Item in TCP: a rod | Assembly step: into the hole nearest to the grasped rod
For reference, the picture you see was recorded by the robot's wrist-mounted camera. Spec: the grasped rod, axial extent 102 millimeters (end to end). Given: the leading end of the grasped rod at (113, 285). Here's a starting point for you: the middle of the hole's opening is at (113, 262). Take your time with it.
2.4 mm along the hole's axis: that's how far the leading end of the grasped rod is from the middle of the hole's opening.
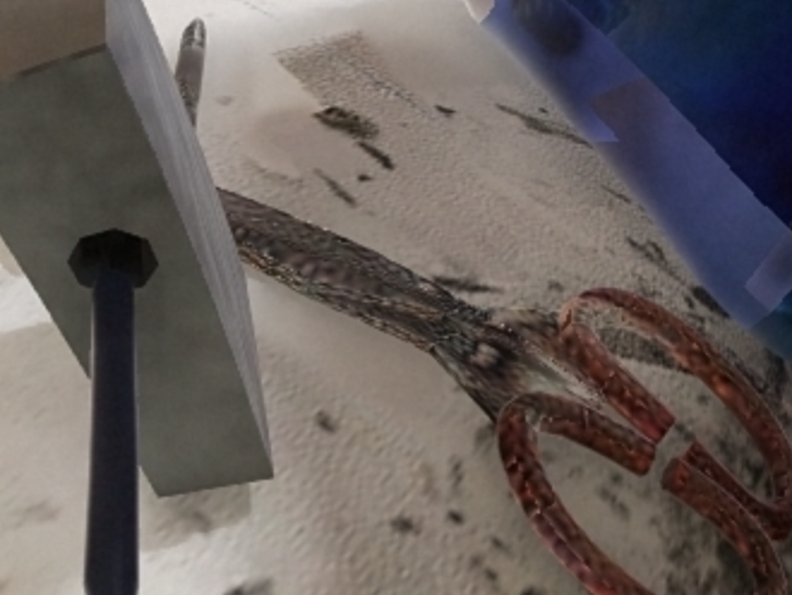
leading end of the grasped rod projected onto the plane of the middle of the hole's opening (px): (112, 272)
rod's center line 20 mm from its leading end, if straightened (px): (114, 405)
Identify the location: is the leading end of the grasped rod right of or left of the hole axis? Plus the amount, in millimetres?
0.1 mm left
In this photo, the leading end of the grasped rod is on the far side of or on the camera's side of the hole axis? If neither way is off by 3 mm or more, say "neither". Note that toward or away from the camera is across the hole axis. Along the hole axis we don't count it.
neither
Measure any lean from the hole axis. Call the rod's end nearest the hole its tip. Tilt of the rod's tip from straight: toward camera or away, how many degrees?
Away, 7.4°
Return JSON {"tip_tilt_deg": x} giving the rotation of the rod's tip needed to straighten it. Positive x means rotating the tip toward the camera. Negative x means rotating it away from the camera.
{"tip_tilt_deg": 7.4}
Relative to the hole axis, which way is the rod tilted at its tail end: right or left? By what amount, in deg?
0.2° left
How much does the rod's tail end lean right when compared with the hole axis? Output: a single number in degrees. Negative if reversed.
-0.2
